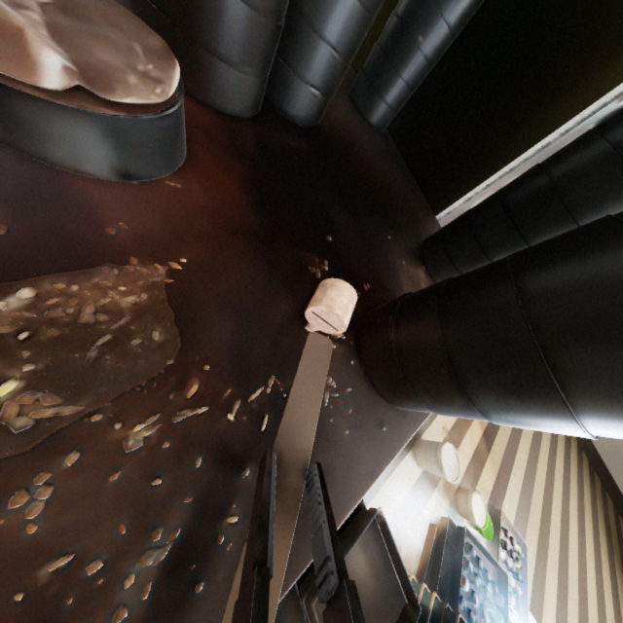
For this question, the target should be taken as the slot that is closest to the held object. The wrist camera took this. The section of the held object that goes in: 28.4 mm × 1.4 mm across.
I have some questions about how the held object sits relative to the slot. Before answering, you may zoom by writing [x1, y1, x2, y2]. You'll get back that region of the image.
[240, 290, 410, 460]
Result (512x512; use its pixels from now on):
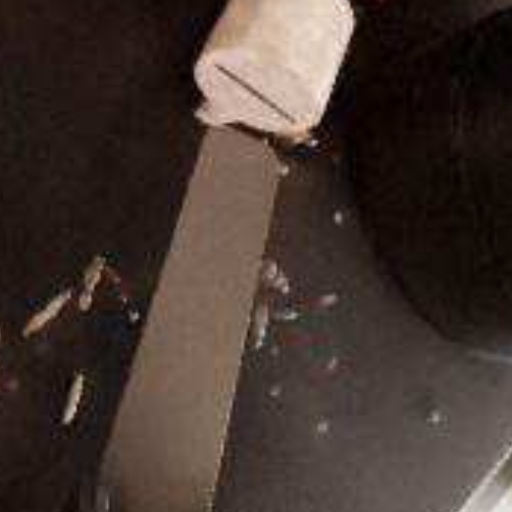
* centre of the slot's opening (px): [256, 93]
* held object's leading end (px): [247, 135]
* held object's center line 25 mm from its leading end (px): [228, 206]
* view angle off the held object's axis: 63 degrees
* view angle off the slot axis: 58 degrees
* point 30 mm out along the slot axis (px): [222, 168]
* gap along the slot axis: 14.7 mm
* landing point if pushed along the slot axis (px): [262, 100]
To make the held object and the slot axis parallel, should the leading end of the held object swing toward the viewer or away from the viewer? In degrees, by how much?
0 degrees
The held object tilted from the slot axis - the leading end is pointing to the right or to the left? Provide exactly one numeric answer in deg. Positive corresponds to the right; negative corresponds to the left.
-8
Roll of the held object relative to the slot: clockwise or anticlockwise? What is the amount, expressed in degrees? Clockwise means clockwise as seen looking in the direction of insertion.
5 degrees anticlockwise
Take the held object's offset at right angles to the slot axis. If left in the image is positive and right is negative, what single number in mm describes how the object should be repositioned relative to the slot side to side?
+2.8 mm
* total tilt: 8 degrees
